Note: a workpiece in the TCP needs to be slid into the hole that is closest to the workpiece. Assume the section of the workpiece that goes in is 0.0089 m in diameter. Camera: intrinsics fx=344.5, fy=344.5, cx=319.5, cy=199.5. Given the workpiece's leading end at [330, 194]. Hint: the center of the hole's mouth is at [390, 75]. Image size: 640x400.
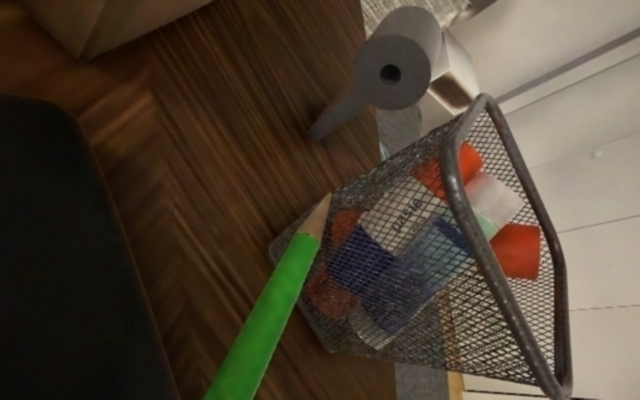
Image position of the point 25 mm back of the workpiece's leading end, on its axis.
[305, 242]
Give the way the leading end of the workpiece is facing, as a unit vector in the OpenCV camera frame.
[0.32, -0.61, 0.73]
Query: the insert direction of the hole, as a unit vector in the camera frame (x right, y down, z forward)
[0.35, -0.64, 0.68]
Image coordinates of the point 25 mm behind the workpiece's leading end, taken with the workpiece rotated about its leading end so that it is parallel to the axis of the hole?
[303, 245]
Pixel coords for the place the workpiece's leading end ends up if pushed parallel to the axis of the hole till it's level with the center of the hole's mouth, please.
[387, 83]
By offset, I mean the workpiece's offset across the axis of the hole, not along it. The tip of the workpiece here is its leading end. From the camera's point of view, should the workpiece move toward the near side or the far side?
Toward the near side.
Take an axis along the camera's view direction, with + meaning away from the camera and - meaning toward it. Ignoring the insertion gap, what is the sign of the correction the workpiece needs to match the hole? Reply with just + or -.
-
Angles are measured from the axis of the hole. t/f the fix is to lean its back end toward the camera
false
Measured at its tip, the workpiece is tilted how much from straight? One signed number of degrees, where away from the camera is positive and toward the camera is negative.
+4°
